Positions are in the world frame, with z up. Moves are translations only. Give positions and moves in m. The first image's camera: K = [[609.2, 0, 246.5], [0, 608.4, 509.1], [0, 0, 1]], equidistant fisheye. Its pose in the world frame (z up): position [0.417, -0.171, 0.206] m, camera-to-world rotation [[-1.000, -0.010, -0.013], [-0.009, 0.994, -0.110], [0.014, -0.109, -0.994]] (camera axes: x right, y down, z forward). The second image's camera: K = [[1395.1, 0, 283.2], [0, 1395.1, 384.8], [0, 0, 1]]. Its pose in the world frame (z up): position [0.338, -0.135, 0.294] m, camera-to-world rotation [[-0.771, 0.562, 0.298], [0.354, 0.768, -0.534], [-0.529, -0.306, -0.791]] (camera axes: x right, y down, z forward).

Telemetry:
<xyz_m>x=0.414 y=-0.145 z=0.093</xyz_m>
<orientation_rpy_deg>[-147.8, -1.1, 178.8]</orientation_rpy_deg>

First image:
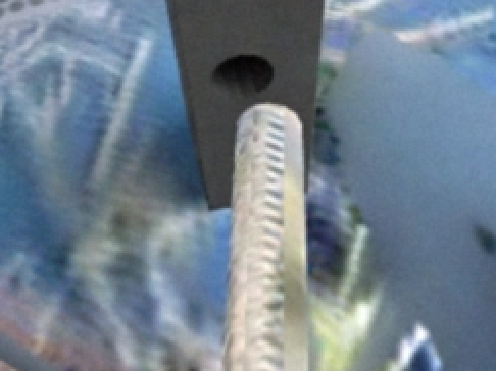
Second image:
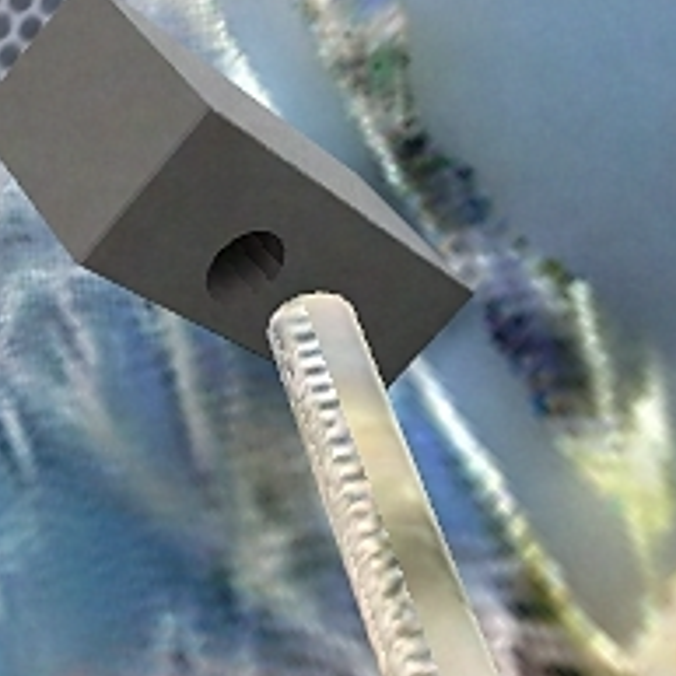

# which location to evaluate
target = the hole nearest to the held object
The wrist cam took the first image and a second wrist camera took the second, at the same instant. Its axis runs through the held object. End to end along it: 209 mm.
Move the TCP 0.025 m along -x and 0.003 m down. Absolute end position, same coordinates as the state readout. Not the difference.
x=0.389 y=-0.145 z=0.090
